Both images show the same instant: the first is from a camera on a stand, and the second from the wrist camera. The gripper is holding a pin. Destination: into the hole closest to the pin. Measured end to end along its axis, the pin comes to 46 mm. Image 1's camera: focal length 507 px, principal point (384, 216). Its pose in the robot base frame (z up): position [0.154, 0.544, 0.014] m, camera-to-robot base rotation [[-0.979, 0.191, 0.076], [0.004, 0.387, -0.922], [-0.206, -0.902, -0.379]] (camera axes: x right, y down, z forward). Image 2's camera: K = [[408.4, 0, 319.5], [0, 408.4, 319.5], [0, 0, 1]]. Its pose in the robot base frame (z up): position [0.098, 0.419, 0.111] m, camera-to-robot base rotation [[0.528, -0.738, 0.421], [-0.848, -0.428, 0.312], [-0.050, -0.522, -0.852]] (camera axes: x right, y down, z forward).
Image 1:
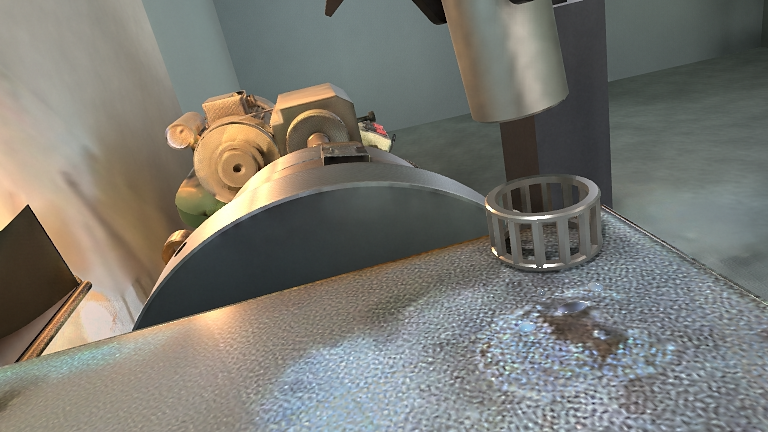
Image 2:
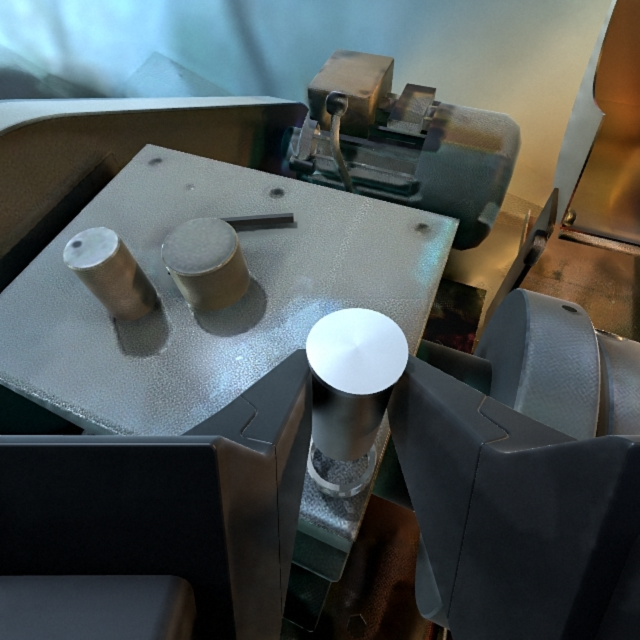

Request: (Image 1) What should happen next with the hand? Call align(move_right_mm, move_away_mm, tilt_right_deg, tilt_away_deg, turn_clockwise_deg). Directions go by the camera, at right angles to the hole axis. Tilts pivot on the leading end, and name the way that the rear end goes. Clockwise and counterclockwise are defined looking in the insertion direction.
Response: align(2.5, 0.8, 6, 1, 0)
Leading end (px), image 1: (519, 106)
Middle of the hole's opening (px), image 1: (540, 193)
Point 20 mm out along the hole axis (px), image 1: (531, 105)
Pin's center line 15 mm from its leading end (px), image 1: (503, 34)
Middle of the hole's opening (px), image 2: (340, 453)
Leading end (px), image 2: (343, 429)
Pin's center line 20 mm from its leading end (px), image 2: (348, 399)
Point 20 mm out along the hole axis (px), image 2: (339, 436)
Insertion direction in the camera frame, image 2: [0.05, 0.52, 0.85]
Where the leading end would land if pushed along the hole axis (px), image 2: (343, 446)
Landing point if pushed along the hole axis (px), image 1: (529, 196)
